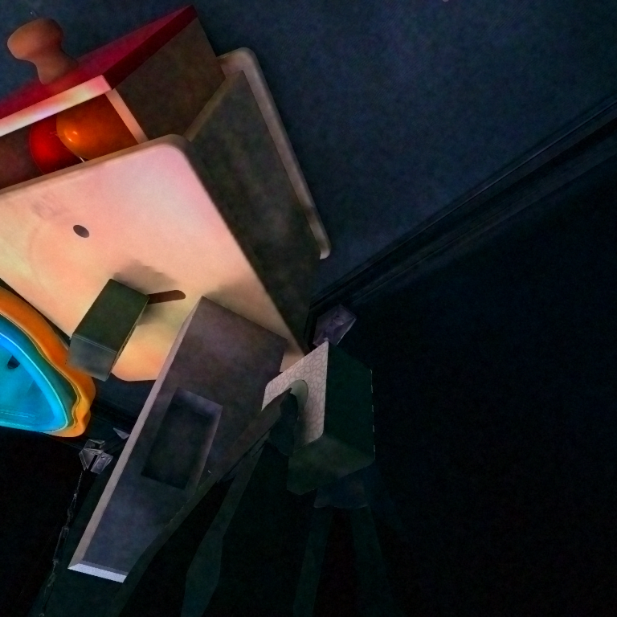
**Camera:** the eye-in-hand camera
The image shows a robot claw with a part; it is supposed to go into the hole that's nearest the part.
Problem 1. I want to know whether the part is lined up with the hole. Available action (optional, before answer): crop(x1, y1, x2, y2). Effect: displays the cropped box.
crop(60, 297, 380, 617)
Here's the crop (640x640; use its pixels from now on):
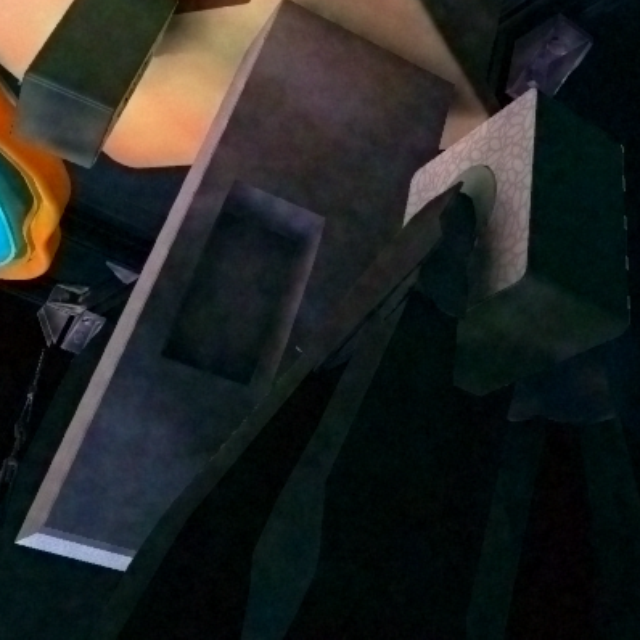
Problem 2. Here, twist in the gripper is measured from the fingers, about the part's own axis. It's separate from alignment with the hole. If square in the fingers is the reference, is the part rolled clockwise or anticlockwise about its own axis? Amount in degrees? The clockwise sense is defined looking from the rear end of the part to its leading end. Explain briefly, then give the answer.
Across its leading end, its midline runs from (396, 257) to (485, 301)
Square in the fingers, that would run from (396, 256) to (485, 302)
So it's rolled about 1° anticlockwise
Answer: 1° anticlockwise
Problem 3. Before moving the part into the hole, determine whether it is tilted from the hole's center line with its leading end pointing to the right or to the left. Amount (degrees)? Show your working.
Leading end at (442, 279)
30 mm back along its center line: (550, 216)
If it were straight, that would be at (531, 229)
The difference has a component of 22.1 px to the right
At about 5.15 px/mm, that's 22.1 / 5.15 = 4.3 mm
Its rear end leans asin(4.3 / 30) = 8° that way, so its leading end points to the left
Answer: 8° left
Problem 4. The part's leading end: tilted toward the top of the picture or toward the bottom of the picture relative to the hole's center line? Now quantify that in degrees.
6° down
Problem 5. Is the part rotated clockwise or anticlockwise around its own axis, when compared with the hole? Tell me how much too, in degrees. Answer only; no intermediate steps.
1° anticlockwise
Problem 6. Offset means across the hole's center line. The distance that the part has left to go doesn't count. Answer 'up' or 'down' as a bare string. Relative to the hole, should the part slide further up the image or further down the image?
up
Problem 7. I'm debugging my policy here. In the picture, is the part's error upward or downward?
Downward
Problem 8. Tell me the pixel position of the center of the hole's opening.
(250, 280)
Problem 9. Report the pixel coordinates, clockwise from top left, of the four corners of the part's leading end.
(412, 174), (493, 218), (476, 399), (377, 356)
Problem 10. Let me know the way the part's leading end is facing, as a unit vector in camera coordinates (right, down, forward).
[-0.64, 0.53, 0.56]
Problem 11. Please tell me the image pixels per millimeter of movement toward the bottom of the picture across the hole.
4.8
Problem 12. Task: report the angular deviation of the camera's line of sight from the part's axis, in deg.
43
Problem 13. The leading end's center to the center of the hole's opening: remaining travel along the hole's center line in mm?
36.7 mm
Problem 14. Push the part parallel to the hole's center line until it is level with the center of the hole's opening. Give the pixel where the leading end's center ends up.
(360, 325)
